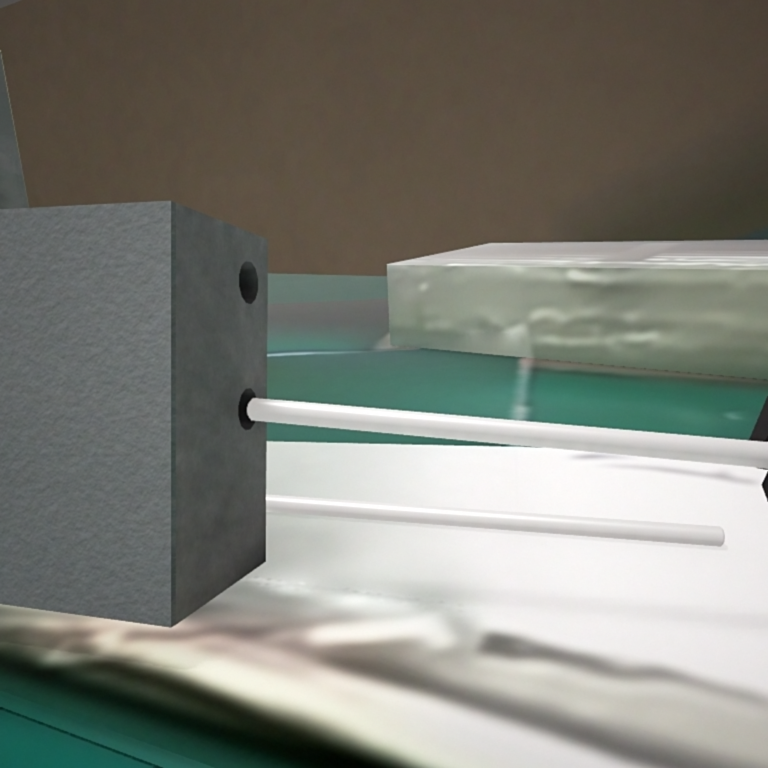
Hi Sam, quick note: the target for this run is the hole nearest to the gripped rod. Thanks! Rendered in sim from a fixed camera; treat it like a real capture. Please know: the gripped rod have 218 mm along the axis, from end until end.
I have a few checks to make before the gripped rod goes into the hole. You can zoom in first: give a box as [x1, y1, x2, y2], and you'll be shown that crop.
[200, 320, 370, 490]
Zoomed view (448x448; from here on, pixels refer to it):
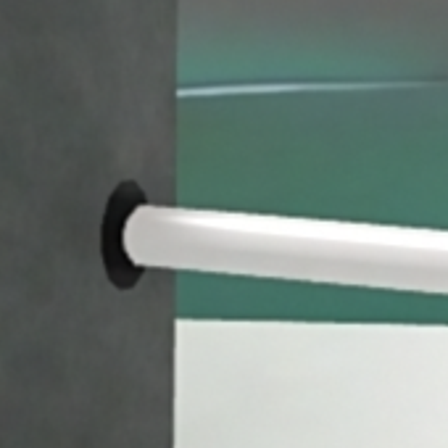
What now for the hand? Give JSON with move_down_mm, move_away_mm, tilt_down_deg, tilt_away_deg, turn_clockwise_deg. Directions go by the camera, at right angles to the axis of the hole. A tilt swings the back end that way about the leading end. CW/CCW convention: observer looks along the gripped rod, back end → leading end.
{"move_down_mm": 0.1, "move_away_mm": 4.7, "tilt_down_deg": -3, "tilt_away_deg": -2, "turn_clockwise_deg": 0}
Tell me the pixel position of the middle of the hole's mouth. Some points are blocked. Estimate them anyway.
[126, 235]
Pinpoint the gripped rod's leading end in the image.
[133, 234]
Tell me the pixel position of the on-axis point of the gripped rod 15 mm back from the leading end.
[312, 250]
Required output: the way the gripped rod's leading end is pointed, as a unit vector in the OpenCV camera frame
[-0.97, -0.08, 0.22]
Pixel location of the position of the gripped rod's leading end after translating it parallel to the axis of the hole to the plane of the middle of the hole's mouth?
[100, 233]
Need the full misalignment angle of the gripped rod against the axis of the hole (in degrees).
3°
